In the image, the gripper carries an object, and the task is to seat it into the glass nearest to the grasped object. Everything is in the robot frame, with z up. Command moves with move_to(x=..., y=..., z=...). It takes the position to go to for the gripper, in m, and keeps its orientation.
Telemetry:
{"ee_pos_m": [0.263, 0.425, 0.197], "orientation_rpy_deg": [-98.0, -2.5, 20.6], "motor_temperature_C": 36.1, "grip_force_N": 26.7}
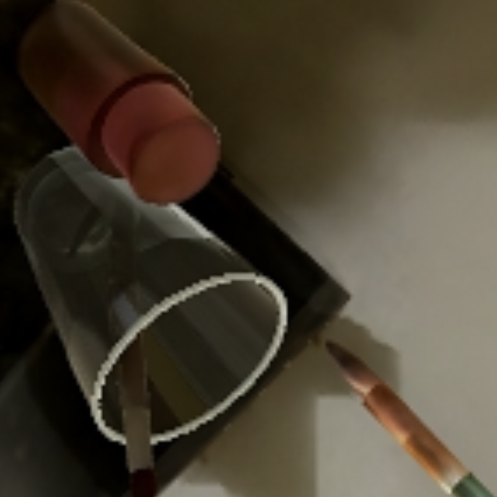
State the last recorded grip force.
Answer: 26.7 N
